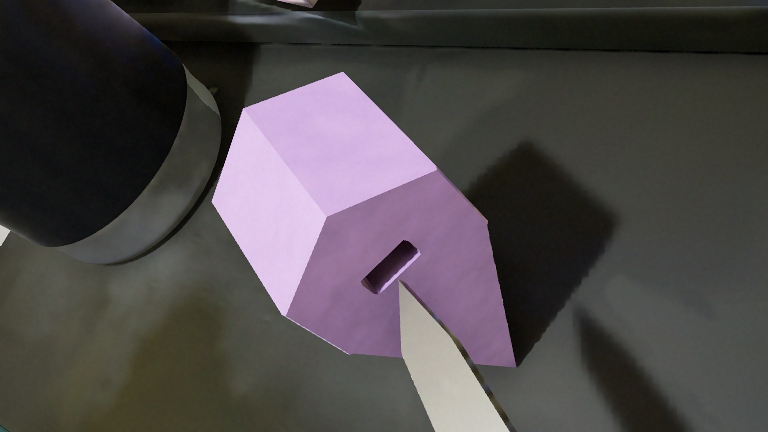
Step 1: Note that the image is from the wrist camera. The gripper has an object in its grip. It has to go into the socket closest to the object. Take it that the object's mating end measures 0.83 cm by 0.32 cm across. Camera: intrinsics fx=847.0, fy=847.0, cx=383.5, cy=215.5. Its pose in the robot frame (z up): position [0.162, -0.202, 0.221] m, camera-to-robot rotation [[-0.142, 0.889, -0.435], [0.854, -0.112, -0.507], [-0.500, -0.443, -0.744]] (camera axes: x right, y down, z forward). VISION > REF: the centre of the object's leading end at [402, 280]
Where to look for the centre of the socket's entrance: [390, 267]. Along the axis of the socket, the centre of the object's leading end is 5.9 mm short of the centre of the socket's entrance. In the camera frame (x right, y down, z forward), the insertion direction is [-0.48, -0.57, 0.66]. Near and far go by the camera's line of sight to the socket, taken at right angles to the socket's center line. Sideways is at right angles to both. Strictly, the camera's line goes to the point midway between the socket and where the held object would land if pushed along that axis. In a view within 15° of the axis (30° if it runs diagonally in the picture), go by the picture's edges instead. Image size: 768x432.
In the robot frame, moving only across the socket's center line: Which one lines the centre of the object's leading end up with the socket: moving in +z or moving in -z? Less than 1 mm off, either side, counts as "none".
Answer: -z
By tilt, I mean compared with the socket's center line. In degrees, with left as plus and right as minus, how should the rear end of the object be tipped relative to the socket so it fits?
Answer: -13°
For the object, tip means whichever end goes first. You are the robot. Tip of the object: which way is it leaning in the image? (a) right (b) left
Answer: a
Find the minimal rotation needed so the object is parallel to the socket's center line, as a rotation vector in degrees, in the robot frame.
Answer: [0, 0, 13]
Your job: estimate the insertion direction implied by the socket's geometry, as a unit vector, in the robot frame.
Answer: [-0.73, -0.69, 0.00]
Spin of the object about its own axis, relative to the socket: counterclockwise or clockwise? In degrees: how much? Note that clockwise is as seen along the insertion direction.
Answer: Counterclockwise, 3°
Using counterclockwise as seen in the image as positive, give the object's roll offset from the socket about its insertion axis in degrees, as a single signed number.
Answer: 3
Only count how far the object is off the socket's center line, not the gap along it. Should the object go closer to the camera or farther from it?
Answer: Farther
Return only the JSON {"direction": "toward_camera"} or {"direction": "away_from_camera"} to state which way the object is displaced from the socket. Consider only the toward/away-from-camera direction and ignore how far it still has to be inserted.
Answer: {"direction": "toward_camera"}
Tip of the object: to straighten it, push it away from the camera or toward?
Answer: Away
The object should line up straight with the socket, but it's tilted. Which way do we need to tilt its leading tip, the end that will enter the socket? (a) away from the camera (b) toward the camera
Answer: a
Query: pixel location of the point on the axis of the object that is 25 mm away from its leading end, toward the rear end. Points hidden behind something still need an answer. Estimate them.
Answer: [453, 402]
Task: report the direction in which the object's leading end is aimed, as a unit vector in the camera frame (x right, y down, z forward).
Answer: [-0.31, -0.71, 0.63]
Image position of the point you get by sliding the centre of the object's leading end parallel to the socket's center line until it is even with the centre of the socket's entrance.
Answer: [385, 260]
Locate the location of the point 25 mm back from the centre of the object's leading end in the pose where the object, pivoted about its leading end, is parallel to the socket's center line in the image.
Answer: [481, 380]
